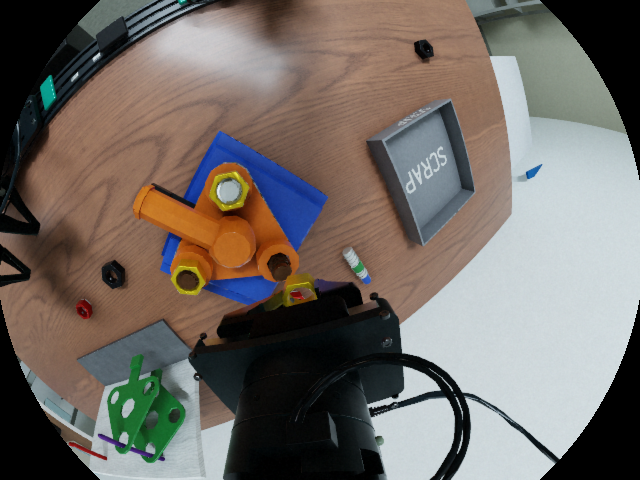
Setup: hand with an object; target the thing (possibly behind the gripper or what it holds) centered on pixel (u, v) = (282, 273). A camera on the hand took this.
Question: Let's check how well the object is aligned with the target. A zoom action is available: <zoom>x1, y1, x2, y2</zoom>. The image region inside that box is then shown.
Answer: <zoom>220, 230, 320, 330</zoom>
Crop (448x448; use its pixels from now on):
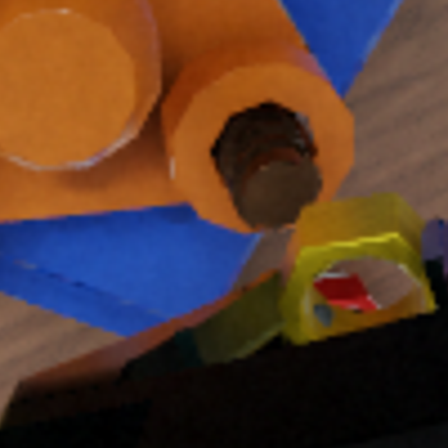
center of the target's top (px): [280, 196]
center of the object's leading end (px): [363, 263]
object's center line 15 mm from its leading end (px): [364, 308]
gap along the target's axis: 26.5 mm
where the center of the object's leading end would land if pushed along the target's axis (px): [327, 198]
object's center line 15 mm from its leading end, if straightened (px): [388, 306]

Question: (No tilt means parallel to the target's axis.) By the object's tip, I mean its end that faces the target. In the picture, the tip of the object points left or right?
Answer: right

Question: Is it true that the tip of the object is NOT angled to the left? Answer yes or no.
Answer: yes

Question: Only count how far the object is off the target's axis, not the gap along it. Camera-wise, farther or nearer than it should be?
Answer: Farther

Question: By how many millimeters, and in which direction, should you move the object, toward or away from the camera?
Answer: 5.8 mm toward the camera

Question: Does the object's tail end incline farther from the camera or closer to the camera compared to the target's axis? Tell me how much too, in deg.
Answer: closer, 7 deg
